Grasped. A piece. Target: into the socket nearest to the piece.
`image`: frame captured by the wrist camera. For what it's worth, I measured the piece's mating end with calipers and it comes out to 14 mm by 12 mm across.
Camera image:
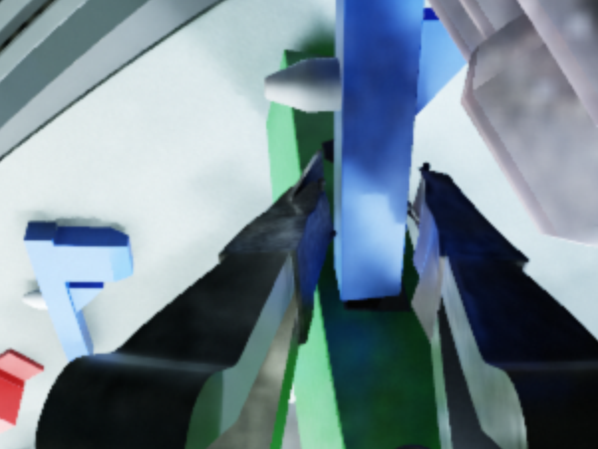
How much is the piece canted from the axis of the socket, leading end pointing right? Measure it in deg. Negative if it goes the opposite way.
15

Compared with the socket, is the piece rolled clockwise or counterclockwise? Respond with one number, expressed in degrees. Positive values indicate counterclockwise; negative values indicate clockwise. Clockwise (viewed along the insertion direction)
-2
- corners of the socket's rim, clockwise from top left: [338, 264], [396, 267], [407, 309], [347, 308]
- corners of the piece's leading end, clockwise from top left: [334, 265], [390, 260], [400, 295], [341, 301]

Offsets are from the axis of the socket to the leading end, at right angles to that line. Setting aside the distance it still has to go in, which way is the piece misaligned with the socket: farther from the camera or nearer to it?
Nearer

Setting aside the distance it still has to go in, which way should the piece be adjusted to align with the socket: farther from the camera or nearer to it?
Farther
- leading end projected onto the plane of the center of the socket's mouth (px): [361, 292]
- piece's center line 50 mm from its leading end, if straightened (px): [438, 119]
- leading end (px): [366, 280]
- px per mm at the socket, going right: 4.0
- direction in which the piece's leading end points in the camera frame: [-0.05, 0.84, 0.55]
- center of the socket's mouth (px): [372, 286]
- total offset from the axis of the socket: 0.0038 m
